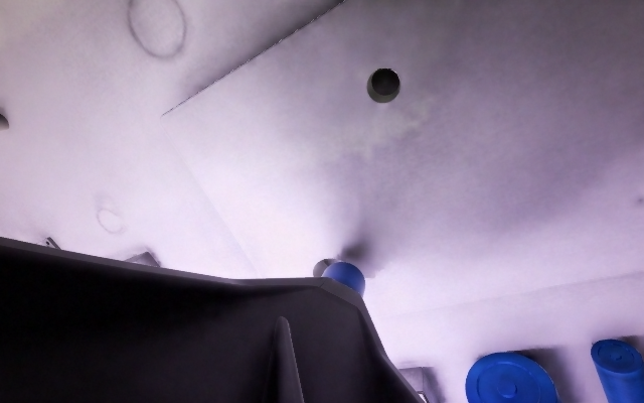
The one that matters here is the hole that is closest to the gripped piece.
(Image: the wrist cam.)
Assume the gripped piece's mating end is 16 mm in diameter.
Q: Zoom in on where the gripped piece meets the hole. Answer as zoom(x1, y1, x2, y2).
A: zoom(280, 210, 410, 340)
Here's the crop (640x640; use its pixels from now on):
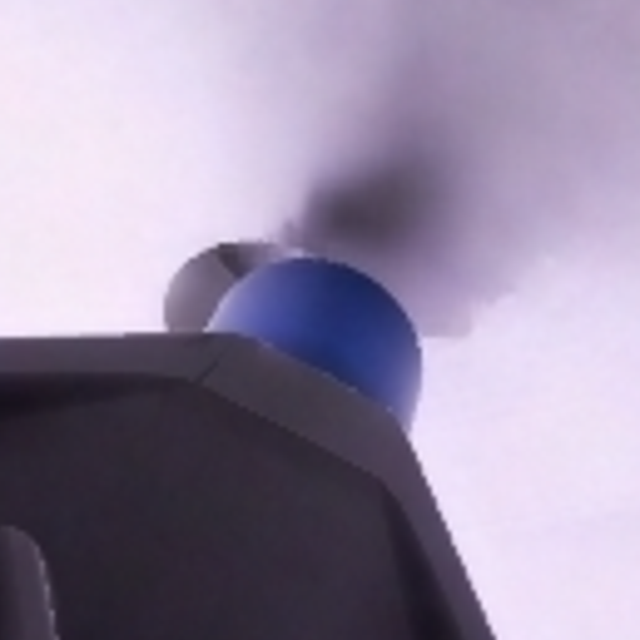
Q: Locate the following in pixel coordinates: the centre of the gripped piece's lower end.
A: (315, 358)
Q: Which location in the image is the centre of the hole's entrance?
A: (266, 328)
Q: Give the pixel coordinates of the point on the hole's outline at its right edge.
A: (369, 359)
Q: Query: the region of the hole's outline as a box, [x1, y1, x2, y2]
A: [164, 243, 371, 409]
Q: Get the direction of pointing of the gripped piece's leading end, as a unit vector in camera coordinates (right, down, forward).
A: [0.24, -0.18, 0.95]
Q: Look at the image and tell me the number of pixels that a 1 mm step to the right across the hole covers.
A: 12.5
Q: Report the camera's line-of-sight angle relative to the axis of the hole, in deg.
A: 42.0°
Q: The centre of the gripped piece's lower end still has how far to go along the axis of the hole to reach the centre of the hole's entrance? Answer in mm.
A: 8 mm
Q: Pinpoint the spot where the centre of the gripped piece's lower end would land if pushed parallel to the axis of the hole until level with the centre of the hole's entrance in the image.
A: (331, 293)
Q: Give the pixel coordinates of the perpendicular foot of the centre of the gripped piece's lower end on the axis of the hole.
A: (247, 394)
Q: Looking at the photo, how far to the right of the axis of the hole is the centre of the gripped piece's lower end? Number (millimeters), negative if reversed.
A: 4
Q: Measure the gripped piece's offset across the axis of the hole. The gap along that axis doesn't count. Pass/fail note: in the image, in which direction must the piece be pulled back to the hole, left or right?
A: Left
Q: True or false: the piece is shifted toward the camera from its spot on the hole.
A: True
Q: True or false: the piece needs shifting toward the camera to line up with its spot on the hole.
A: False
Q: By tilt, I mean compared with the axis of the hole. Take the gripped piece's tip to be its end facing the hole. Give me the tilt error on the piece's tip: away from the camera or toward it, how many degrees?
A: Away from the camera, 15.6°
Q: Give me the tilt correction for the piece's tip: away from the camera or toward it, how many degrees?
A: Toward the camera, 15.6°
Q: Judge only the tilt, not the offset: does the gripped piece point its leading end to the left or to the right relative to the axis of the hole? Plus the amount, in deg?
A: right, 4.0°
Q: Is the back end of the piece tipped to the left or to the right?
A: left
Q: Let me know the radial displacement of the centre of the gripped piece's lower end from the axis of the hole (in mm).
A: 7 mm
